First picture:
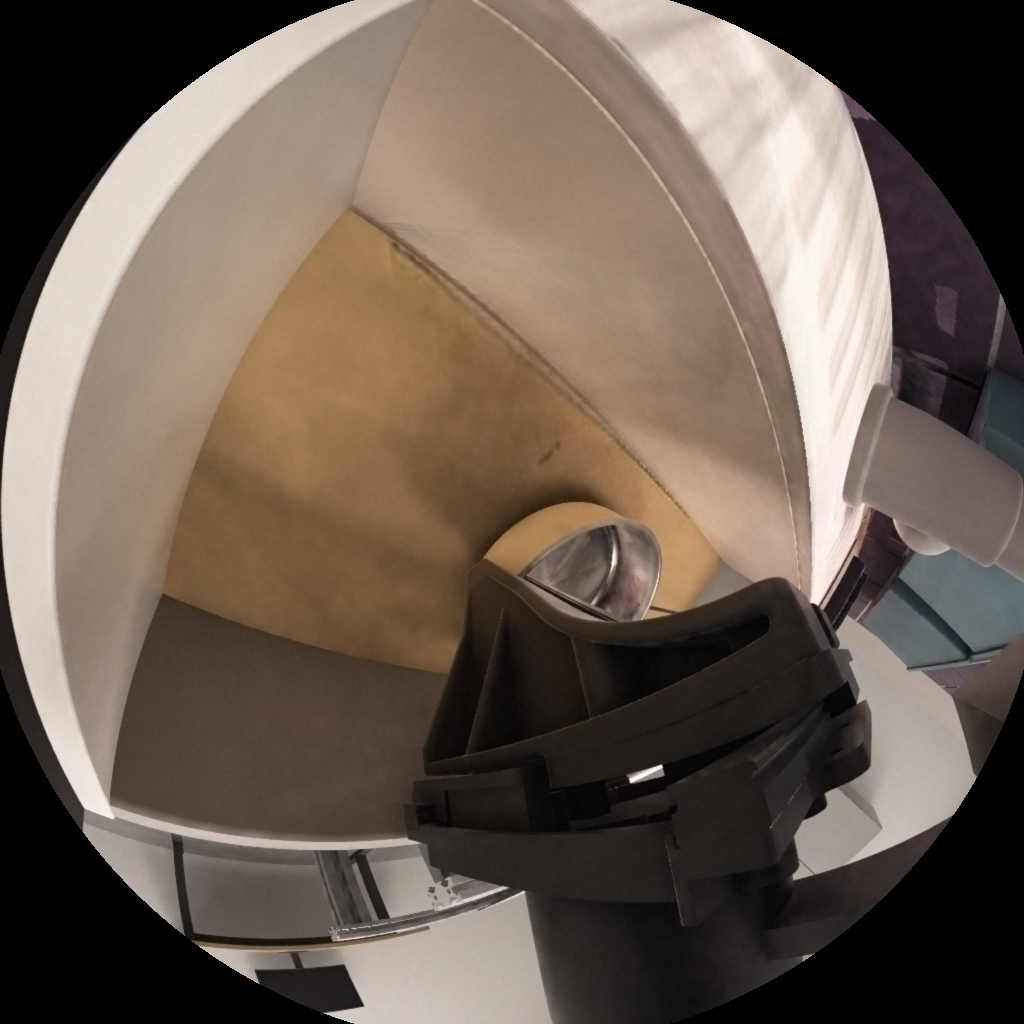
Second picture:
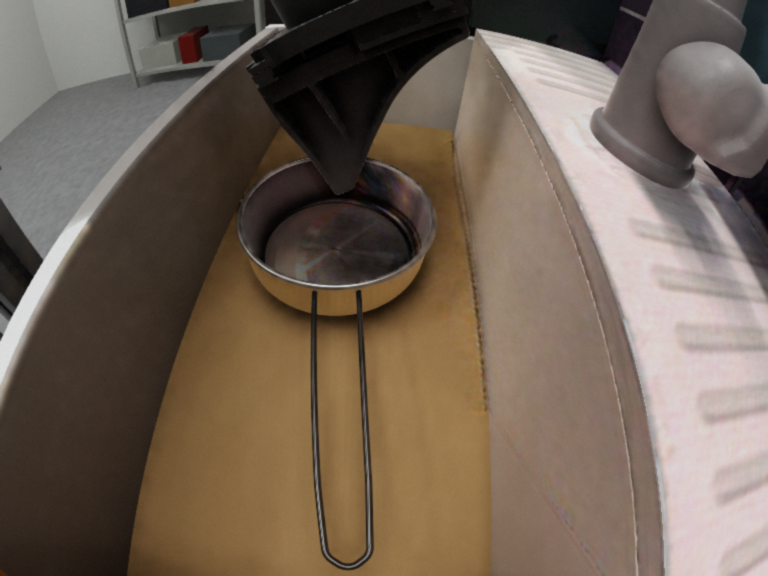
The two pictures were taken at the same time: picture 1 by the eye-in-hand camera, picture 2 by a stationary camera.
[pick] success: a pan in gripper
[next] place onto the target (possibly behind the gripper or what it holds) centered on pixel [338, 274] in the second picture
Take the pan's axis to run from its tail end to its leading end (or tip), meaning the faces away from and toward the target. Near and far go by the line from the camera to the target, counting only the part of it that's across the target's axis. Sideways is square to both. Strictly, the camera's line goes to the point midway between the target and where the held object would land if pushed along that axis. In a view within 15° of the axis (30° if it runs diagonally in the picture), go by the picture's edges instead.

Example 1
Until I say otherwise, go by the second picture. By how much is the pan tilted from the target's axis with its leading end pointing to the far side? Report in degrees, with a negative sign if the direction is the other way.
0
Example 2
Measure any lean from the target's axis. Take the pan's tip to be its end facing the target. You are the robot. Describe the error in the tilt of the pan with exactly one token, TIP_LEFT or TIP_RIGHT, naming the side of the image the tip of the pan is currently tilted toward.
TIP_LEFT
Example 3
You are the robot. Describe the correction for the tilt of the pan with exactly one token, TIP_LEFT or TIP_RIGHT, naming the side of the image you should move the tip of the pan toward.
TIP_RIGHT
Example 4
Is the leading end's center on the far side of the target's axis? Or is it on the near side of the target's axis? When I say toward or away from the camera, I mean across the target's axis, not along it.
Far side
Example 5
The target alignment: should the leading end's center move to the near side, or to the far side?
Near side
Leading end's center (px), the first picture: (546, 583)
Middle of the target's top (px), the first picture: (564, 583)
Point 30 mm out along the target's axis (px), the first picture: (599, 617)
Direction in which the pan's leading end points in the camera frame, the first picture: [-0.47, -0.40, 0.79]
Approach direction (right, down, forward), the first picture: [-0.46, -0.43, 0.78]
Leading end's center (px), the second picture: (336, 250)
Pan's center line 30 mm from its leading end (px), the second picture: (336, 209)
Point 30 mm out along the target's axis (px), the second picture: (336, 234)
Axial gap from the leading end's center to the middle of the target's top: 2 mm
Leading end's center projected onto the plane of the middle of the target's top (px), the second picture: (336, 253)
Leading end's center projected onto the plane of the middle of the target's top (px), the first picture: (544, 580)
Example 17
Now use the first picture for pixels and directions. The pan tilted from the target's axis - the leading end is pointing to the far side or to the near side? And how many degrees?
Far side, 1°
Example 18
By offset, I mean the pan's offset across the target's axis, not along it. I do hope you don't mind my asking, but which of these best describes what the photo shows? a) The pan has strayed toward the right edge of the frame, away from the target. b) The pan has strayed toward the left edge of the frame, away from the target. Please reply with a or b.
b
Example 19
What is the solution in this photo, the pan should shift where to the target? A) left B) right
B
